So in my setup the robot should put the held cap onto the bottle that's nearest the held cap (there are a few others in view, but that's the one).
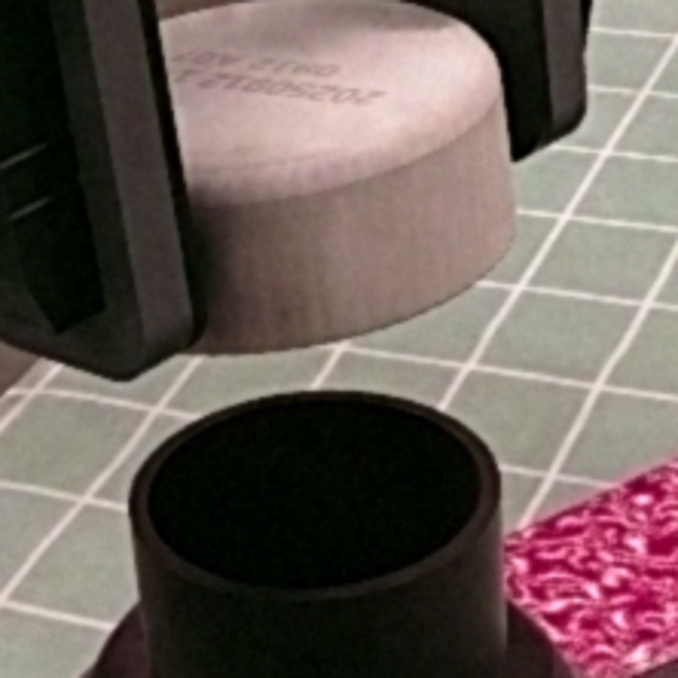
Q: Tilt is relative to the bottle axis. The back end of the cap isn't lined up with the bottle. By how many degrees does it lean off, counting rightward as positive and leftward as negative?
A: -4°
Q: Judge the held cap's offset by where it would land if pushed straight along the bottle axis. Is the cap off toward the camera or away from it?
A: toward
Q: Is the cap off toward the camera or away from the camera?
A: toward the camera
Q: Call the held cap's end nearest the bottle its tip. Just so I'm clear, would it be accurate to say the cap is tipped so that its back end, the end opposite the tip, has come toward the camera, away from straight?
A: No
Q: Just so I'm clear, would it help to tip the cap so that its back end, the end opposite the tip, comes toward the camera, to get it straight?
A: Yes
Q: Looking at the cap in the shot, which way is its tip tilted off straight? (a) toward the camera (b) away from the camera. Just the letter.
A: a
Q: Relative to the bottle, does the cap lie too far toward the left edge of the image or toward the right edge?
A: It lies too far toward the left edge.
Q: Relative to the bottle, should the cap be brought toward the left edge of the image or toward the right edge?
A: It should be brought toward the right edge.
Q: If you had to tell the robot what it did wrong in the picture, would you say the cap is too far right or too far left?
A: I'd say it's too far left.
